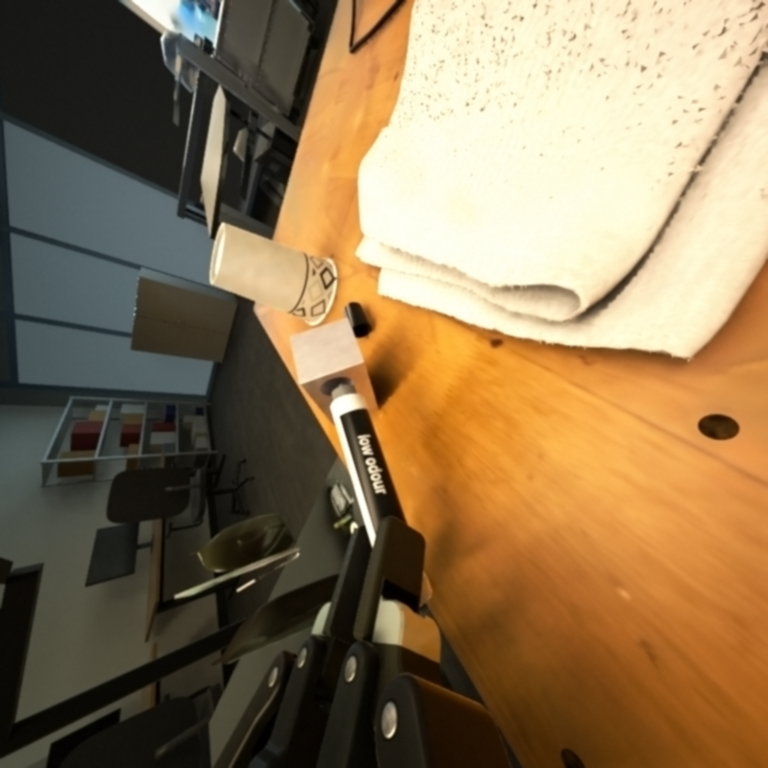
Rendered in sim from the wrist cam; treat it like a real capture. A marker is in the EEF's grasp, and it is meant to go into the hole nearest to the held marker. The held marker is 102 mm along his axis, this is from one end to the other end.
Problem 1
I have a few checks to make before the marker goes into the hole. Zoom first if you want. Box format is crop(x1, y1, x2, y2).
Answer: crop(260, 350, 430, 520)
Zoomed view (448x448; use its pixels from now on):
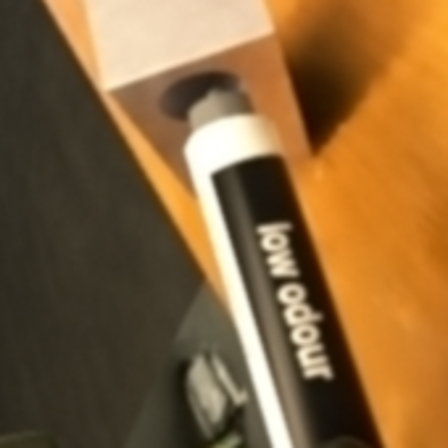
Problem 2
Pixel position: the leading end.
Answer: (214, 89)
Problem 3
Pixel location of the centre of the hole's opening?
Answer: (202, 97)
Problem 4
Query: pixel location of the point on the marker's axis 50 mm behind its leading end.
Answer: (291, 326)
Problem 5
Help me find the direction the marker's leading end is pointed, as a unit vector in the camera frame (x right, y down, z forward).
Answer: [-0.34, -0.86, 0.37]
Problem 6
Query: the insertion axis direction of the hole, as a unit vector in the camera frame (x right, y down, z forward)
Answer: [-0.32, -0.81, 0.48]
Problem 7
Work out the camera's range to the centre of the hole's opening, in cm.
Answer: 15.3 cm
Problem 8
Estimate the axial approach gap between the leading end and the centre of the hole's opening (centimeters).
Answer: 0.26 cm
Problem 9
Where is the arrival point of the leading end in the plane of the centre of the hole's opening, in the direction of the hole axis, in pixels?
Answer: (211, 79)
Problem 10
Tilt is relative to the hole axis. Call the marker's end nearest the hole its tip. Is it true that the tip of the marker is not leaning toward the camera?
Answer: No
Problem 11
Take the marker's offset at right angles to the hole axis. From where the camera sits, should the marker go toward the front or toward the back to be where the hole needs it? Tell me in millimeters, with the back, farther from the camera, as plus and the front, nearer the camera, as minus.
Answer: +5.9 mm
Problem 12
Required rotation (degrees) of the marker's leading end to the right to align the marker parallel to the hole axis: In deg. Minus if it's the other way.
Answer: 1.1
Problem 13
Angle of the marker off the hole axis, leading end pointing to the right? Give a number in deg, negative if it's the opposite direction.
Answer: -1.1
